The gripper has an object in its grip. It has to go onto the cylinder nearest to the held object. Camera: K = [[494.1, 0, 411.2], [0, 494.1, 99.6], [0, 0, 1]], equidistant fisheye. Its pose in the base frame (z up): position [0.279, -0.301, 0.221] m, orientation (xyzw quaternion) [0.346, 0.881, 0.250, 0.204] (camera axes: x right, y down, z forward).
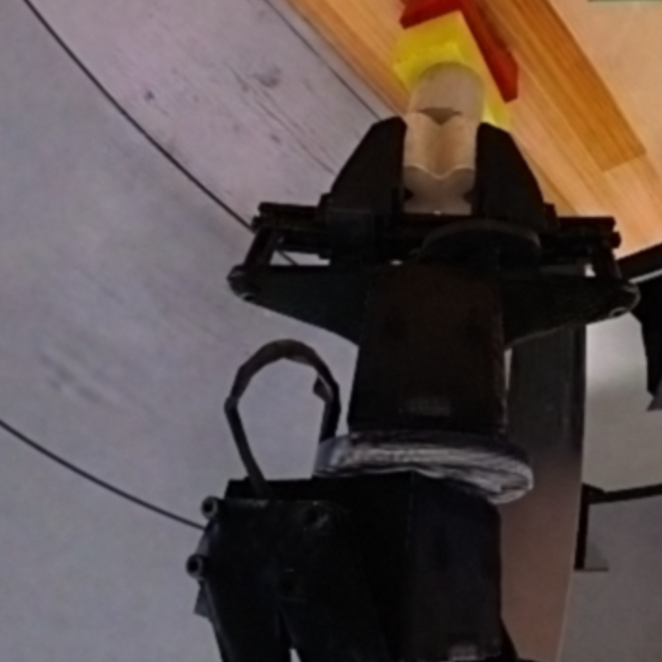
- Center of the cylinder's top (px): (440, 138)
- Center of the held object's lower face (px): (439, 142)
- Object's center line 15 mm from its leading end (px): (438, 173)
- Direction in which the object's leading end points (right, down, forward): [0.07, -0.60, 0.80]
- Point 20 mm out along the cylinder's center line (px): (431, 177)
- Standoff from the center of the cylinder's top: 4.1 mm
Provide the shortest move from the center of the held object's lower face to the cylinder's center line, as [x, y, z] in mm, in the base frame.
[1.4, 0.9, 0.0]
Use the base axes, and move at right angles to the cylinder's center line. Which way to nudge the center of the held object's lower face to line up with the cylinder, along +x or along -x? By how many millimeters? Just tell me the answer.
1.4 mm +x
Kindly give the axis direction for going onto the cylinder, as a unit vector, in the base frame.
[0.00, 0.00, -1.00]
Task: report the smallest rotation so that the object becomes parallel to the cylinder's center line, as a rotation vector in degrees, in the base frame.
[5, 4, 0]
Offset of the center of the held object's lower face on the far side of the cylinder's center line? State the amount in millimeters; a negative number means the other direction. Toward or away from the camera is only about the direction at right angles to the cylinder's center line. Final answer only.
-1.7
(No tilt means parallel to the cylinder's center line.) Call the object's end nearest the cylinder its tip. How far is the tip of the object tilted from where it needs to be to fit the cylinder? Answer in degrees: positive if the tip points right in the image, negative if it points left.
-7°
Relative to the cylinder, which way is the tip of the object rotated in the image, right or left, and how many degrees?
Left, 7 degrees
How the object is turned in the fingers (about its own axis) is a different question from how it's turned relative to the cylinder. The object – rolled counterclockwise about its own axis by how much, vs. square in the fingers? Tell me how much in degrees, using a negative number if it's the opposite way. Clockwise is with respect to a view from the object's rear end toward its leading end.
1
